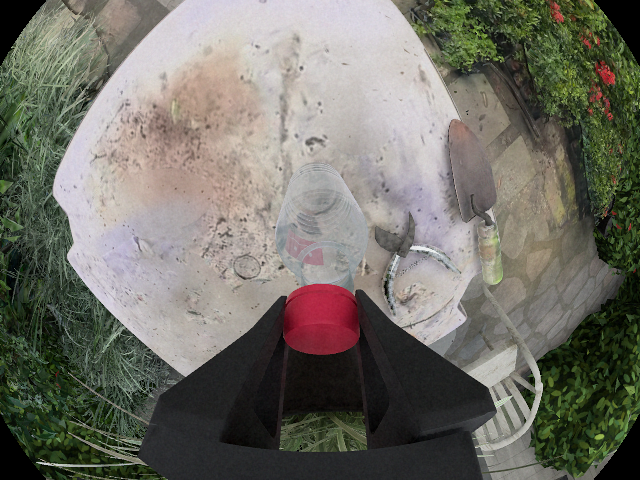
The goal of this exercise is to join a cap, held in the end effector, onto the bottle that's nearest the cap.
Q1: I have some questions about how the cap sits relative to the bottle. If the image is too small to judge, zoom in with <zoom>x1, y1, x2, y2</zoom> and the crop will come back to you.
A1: <zoom>270, 210, 390, 330</zoom>
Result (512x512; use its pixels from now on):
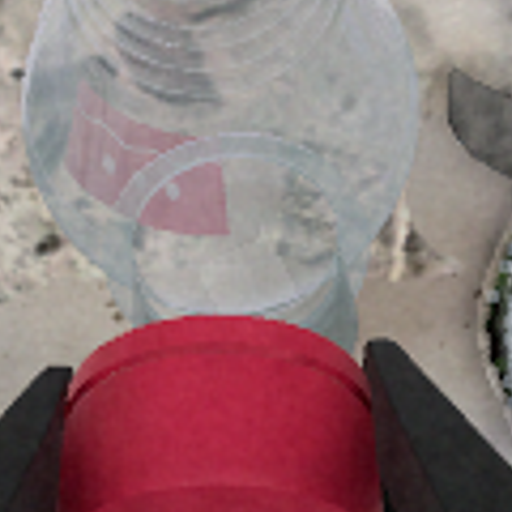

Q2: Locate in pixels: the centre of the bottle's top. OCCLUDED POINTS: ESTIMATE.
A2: (246, 336)

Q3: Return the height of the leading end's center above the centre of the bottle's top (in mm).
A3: 8.9 mm

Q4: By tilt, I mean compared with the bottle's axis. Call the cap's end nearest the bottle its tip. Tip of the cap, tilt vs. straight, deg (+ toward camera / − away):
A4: 15°

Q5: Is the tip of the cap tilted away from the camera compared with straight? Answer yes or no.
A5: no

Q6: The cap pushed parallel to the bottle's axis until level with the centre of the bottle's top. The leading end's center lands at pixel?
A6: (216, 355)

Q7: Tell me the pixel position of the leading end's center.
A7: (219, 407)

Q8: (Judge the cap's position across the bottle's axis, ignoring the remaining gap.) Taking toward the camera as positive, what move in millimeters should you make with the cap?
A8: 2.4 mm

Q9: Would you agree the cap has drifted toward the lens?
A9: No
